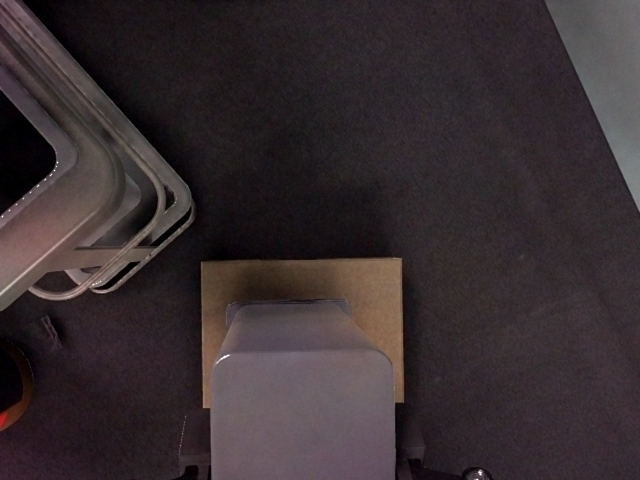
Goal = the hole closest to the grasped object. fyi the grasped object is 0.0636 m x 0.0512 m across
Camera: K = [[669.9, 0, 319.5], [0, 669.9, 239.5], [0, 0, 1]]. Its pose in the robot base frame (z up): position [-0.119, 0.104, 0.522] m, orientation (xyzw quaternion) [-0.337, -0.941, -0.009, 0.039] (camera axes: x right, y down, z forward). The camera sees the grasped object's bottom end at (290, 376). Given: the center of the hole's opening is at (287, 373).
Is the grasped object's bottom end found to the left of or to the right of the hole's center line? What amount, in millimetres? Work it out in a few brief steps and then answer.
Leading end at (290, 376), hole at (287, 373)
Gap along the axis ≈ 20.9 mm
Pushed straight in, it lands at (288, 367)
Its miss has a component of 1.2 px to the right
Scale that way ≈ 2.27 px/mm
Offset = 1.2 / 2.27 = 0.5 mm
So: 0.5 mm right
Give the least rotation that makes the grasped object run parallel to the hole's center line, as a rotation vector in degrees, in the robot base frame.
[0, 0, 0]
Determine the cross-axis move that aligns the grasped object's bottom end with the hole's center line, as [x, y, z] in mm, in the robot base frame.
[2.0, 1.7, 0.0]
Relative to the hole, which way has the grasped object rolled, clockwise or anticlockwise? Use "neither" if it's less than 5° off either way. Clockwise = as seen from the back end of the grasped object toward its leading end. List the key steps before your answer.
Across its leading end, its midline runs from (227, 378) to (352, 375)
Matched to the hole, that would run from (227, 378) to (352, 375)
So it's rolled about 0°
So: neither
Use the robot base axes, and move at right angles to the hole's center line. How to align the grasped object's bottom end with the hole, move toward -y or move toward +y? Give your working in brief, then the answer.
Move to the right ≈ -0.5 mm, along [-0.77, 0.64, 0.00]
Move toward the bottom of the picture ≈ 2.6 mm, along [0.64, 0.77, 0.00]
y: -0.5 × 0.64 + 2.6 × 0.77 = 1.7 mm
So: +y
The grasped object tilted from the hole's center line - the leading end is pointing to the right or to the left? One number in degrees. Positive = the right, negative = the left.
0
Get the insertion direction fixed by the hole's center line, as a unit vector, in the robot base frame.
[0.00, 0.00, -1.00]
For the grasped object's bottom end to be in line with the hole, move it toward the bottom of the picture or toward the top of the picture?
down
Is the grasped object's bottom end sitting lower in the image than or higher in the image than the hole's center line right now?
higher
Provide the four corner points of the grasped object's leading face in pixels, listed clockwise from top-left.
(226, 300), (351, 298), (353, 452), (228, 457)
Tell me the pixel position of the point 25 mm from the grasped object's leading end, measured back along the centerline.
(292, 389)
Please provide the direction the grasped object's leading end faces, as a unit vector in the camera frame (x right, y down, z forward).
[-0.07, 0.01, 1.00]
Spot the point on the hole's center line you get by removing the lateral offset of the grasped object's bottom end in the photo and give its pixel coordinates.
(289, 383)
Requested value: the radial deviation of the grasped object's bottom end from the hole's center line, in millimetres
2.6
